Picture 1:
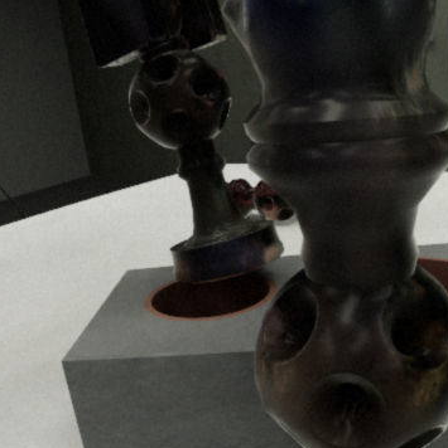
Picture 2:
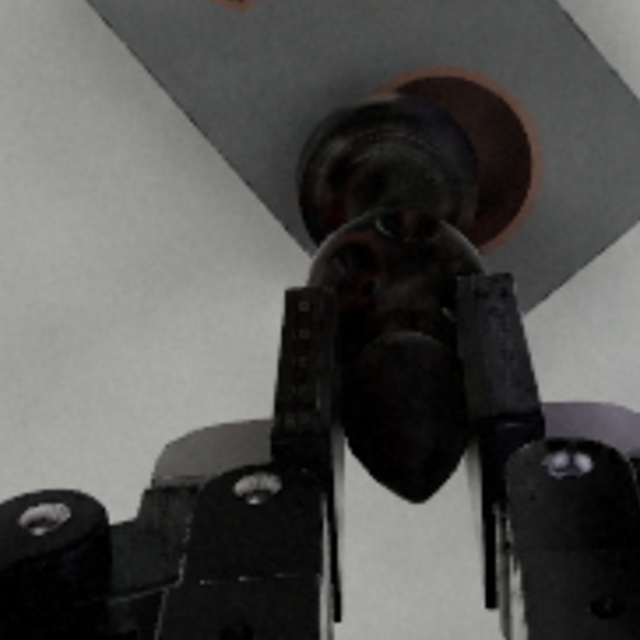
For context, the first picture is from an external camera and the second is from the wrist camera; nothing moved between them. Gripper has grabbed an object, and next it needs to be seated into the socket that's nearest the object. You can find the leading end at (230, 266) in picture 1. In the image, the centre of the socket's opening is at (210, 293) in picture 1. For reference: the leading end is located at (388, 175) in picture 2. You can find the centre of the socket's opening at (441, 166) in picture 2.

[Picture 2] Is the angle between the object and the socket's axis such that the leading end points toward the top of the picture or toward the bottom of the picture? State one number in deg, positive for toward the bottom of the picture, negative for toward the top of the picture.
-11
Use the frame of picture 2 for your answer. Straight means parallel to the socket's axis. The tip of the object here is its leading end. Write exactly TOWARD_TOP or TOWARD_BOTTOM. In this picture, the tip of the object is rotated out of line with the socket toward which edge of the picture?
TOWARD_TOP
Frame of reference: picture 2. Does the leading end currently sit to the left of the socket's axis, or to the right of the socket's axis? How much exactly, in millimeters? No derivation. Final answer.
Left, 9.0 mm
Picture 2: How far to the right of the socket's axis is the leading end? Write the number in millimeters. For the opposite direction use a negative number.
-9.0
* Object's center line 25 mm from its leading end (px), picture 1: (204, 175)
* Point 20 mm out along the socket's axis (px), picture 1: (199, 218)
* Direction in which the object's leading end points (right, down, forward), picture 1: [0.29, 0.94, 0.19]
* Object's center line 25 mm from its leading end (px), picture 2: (390, 241)
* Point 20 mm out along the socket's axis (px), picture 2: (446, 192)
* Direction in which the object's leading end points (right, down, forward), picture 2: [-0.07, -0.27, 0.96]
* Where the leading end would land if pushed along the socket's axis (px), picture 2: (388, 170)
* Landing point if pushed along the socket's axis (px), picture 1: (232, 282)
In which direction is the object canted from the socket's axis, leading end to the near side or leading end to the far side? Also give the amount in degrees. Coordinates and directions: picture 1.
Near side, 8°
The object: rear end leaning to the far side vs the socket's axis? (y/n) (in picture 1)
Yes
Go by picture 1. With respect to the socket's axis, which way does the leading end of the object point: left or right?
Right
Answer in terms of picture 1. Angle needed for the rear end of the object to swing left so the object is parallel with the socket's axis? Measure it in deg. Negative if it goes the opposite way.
-8
